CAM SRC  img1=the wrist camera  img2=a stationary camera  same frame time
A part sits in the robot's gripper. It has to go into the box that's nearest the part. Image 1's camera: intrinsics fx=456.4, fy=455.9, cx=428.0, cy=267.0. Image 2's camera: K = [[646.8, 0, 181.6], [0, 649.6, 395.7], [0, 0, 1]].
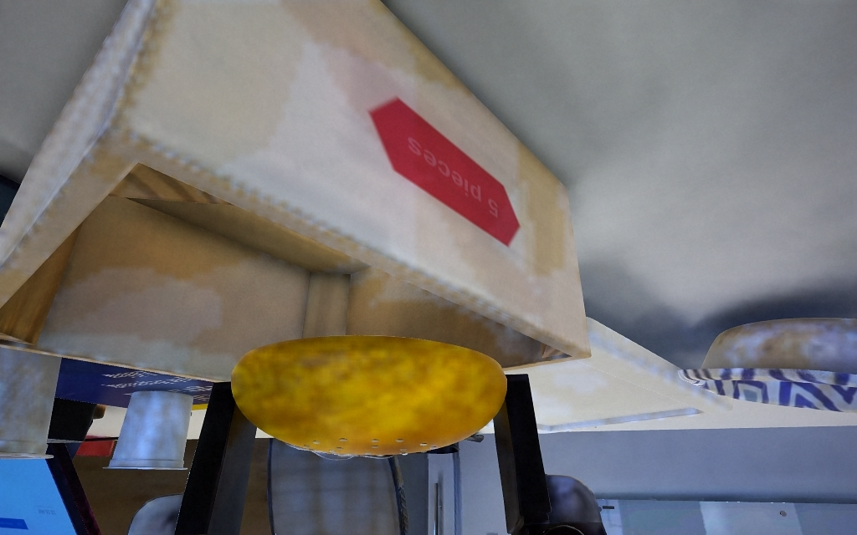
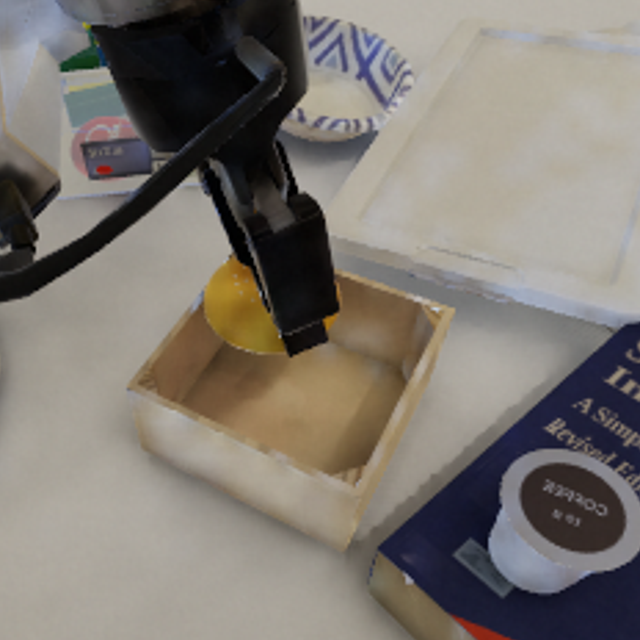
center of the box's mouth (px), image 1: (284, 347)
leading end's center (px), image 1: (374, 370)
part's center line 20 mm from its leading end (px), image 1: (370, 446)
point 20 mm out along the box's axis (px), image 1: (273, 417)
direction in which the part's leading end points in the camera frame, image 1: [0.00, -0.90, 0.44]
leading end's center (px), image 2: (270, 305)
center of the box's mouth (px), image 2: (293, 347)
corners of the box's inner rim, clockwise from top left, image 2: (246, 242), (445, 310), (355, 488), (135, 385)
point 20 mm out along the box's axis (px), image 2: (295, 322)
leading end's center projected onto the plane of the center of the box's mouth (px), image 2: (270, 313)
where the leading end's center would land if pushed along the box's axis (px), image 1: (375, 346)
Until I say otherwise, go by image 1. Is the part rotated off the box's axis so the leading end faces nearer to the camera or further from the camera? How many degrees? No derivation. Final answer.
further, 1.0°
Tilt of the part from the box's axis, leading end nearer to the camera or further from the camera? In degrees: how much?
further, 1.0°
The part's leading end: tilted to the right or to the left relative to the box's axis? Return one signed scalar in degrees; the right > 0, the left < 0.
-0.7
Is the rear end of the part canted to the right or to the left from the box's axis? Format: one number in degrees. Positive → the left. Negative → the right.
-0.7
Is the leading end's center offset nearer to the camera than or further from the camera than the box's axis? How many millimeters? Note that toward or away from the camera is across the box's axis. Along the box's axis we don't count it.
nearer, 8.0 mm
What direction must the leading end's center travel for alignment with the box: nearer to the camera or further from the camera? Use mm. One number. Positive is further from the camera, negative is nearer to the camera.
8.0
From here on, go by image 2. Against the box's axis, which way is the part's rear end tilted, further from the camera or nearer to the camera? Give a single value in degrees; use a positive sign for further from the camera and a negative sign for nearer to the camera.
0.4
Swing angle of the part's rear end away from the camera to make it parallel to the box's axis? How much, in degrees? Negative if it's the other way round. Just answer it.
-0.4
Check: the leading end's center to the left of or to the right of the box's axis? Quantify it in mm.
left, 13.4 mm
